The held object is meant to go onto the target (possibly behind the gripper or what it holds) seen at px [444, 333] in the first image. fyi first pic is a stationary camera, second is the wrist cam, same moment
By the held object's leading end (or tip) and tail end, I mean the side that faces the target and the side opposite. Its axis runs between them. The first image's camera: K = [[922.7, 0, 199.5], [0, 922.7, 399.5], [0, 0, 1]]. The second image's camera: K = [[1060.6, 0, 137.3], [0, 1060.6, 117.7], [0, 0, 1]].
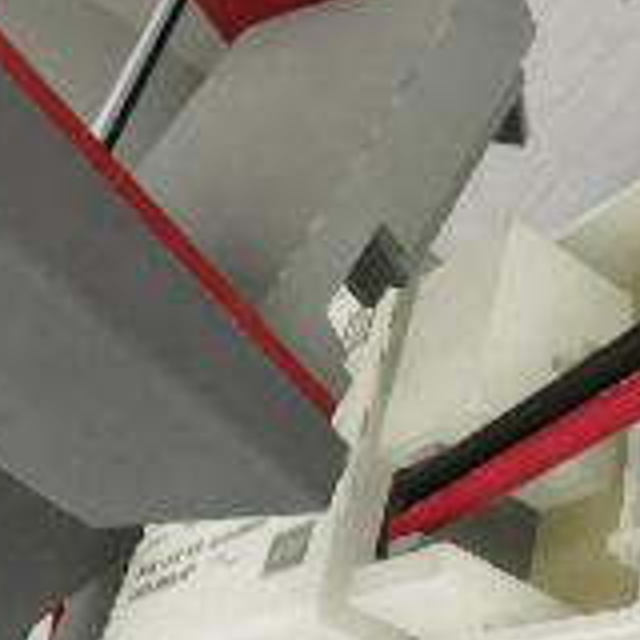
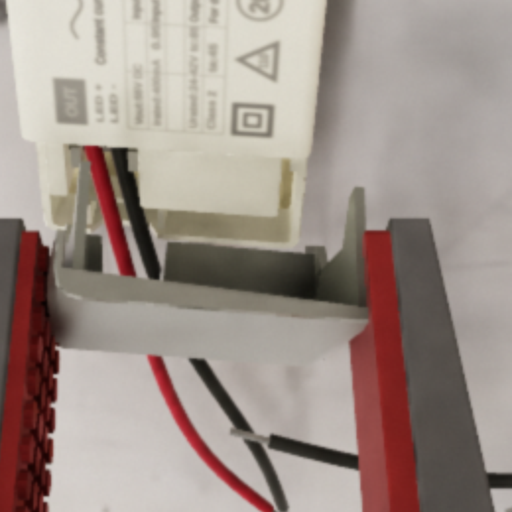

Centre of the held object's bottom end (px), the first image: (339, 296)
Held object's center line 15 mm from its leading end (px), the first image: (250, 165)
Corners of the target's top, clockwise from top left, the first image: (420, 276), (515, 210), (474, 407), (374, 454)
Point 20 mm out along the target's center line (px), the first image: (248, 214)
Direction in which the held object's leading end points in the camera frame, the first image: [0.55, 0.61, 0.57]
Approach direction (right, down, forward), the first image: [0.85, 0.46, 0.25]
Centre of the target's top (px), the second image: (208, 180)
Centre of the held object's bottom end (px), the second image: (206, 205)
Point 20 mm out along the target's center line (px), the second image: (196, 284)
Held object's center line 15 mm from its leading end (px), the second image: (205, 316)
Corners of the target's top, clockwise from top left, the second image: (136, 140), (284, 149), (278, 219), (138, 209)
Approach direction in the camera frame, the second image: [0.13, -0.60, 0.79]
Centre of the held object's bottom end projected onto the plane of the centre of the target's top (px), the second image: (211, 162)
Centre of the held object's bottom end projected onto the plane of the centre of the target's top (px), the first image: (420, 344)

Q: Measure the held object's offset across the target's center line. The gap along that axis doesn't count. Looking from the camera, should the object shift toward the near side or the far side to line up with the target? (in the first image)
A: Near side

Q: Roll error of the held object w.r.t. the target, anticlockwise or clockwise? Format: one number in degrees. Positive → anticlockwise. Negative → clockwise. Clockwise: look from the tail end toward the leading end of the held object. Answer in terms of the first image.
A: -12

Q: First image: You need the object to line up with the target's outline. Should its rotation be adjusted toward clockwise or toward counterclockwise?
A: It should be adjusted toward counterclockwise.

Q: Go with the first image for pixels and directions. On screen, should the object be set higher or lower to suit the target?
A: higher

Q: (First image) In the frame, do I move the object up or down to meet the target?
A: up

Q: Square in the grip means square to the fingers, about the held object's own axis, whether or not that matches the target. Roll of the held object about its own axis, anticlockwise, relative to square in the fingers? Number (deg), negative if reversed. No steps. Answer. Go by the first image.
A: -12

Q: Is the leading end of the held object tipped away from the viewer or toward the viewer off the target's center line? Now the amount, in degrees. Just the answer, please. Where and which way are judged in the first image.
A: Away, 19°

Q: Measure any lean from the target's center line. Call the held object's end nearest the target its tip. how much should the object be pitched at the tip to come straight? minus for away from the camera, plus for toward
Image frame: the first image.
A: +19°

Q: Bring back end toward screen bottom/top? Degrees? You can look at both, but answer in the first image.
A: Toward screen bottom, 20°

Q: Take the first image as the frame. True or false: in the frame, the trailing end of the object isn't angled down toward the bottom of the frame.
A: True
